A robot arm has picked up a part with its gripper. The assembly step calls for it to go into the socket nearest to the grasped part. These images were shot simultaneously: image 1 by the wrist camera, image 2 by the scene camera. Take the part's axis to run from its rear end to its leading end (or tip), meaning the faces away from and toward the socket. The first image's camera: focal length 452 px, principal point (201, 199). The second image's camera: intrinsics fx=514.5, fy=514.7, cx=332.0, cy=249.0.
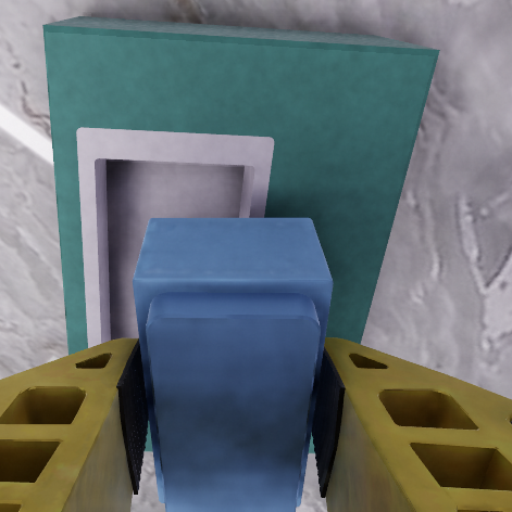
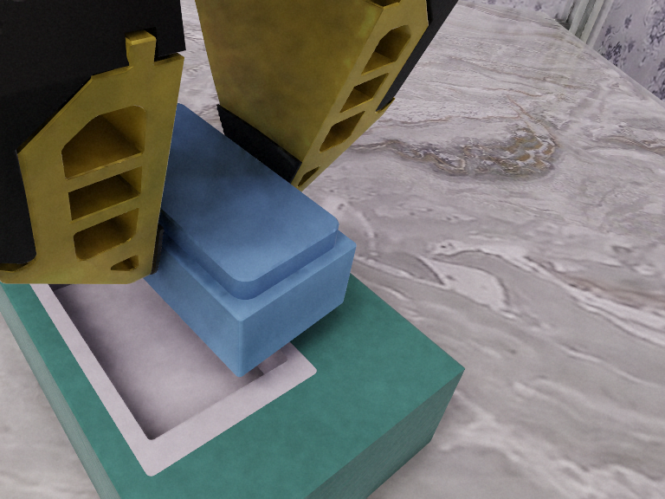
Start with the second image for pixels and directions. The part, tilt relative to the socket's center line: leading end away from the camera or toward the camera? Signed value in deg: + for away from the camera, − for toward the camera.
5
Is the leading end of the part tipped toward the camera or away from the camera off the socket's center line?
Away
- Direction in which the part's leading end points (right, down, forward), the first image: [0.04, -0.48, 0.88]
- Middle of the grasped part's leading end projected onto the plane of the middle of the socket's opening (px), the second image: (208, 292)
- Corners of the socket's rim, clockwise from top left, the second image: (29, 255), (153, 215), (289, 359), (149, 441)
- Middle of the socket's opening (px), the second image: (152, 304)
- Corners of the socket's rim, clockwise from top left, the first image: (94, 158), (255, 165), (228, 389), (102, 387)
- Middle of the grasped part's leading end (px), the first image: (228, 337)
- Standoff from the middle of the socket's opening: 12.5 mm
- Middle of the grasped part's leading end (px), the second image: (208, 255)
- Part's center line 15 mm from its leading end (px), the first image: (229, 394)
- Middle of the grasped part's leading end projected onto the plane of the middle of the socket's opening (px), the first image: (224, 303)
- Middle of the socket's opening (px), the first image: (170, 289)
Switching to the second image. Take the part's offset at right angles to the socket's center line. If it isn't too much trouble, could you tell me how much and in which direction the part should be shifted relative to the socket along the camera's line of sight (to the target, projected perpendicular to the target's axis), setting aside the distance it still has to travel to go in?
2.8 mm toward the camera
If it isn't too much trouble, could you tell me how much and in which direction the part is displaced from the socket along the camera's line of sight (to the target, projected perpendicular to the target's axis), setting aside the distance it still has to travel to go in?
2.8 mm away from the camera
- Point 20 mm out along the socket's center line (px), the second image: (145, 242)
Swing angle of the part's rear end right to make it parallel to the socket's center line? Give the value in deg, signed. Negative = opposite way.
2
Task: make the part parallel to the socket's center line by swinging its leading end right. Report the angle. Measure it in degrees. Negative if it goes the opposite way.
-2
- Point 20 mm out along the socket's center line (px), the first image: (167, 347)
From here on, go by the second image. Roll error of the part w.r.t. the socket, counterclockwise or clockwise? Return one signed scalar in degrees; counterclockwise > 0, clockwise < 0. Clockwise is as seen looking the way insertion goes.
5
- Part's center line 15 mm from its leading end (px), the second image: (205, 209)
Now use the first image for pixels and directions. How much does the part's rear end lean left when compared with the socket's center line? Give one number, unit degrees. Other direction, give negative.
4
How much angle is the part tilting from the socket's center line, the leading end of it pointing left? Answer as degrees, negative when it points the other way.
-4
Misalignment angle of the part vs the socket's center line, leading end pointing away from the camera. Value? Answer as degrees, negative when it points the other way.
-4
